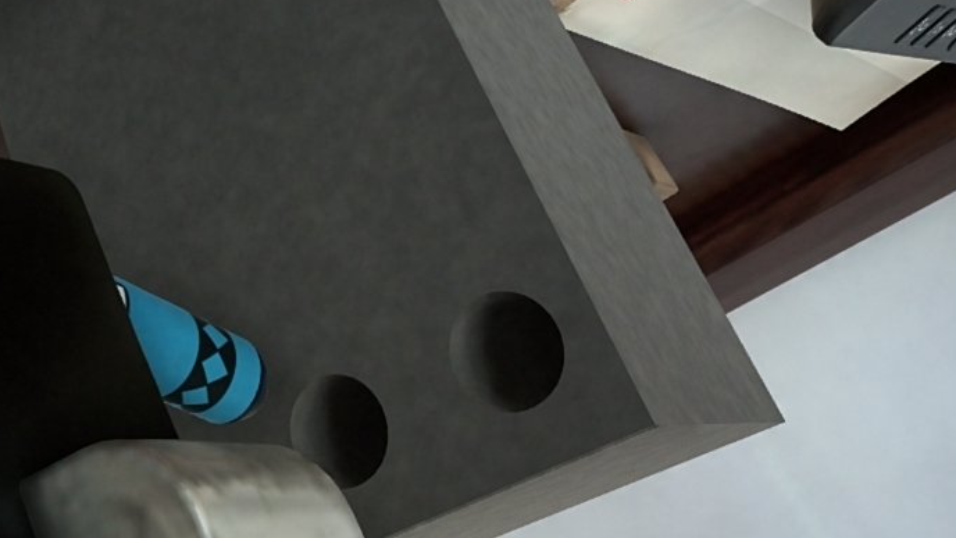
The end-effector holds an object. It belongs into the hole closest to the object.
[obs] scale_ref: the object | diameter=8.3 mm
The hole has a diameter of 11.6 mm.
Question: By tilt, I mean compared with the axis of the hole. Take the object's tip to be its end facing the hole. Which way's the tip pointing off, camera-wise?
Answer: Toward the camera.

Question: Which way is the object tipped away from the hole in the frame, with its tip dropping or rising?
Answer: dropping

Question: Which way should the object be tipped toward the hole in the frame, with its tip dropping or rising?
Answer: rising

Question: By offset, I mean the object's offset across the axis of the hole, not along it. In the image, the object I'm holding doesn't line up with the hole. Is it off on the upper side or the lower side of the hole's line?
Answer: upper

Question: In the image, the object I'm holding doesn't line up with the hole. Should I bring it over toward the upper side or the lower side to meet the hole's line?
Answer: lower
